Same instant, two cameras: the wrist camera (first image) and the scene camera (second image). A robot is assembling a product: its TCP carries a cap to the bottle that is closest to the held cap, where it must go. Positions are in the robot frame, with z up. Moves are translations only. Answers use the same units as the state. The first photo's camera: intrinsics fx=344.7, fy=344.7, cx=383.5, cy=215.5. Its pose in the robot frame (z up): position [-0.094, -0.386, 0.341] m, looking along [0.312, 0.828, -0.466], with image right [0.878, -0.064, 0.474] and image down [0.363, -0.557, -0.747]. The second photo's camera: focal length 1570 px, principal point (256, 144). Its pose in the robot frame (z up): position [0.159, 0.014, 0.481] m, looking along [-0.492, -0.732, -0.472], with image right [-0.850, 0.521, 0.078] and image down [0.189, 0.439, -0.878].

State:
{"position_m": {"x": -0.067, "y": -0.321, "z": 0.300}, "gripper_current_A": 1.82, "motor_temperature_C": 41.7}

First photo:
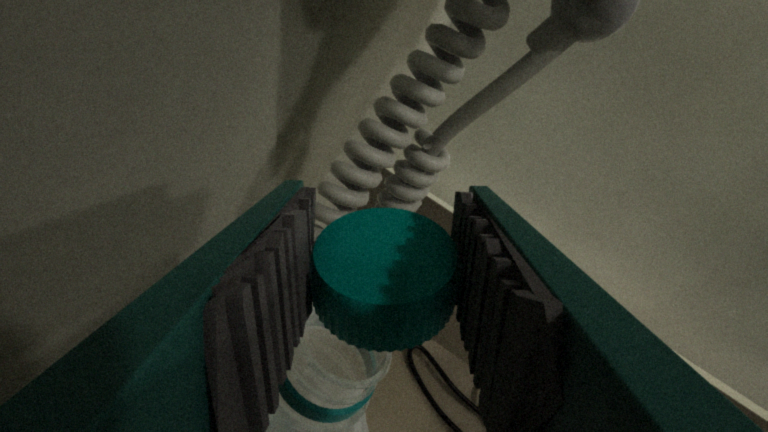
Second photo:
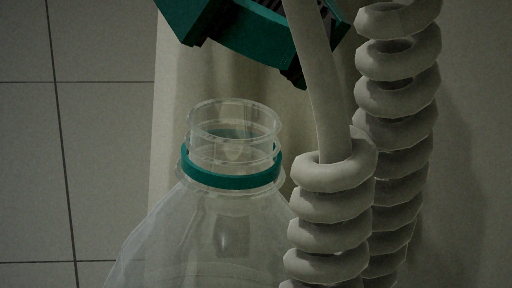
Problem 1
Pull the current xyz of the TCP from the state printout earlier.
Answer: {"x": -0.067, "y": -0.321, "z": 0.300}
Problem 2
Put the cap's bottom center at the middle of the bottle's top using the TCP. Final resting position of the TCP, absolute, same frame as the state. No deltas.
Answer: {"x": -0.066, "y": -0.318, "z": 0.278}
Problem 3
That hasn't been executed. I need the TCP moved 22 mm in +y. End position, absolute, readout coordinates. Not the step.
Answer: {"x": -0.067, "y": -0.299, "z": 0.300}
